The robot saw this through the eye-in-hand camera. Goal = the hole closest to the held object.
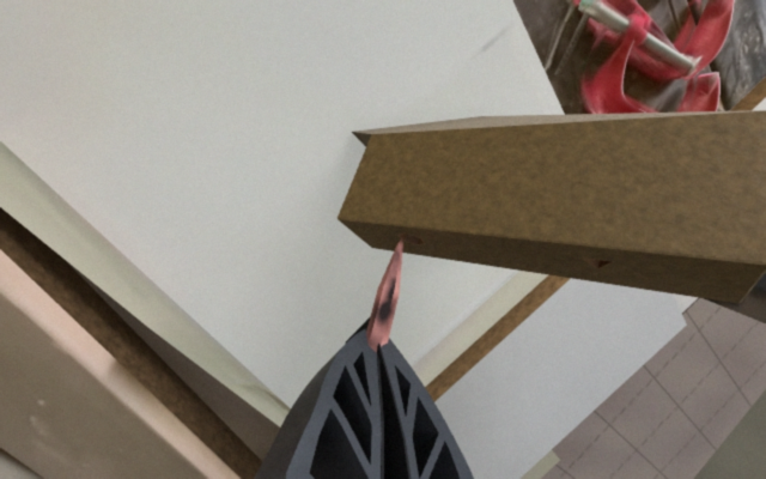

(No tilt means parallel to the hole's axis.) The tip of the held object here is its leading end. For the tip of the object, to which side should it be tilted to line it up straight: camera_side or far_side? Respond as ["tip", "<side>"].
["tip", "camera_side"]

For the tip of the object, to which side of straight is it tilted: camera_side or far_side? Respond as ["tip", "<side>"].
["tip", "far_side"]

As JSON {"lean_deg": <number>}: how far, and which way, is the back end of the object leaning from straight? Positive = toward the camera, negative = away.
{"lean_deg": 6.4}

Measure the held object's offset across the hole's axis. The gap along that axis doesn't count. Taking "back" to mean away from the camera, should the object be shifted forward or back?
back

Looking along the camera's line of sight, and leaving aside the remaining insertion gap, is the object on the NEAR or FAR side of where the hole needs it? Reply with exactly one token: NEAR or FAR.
NEAR

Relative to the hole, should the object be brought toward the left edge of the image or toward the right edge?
It should be brought toward the right edge.

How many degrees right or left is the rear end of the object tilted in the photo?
4.7° right.

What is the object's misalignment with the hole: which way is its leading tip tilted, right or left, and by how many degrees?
Left, 4.7 degrees

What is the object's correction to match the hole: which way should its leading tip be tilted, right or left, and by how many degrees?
Right, 4.7 degrees
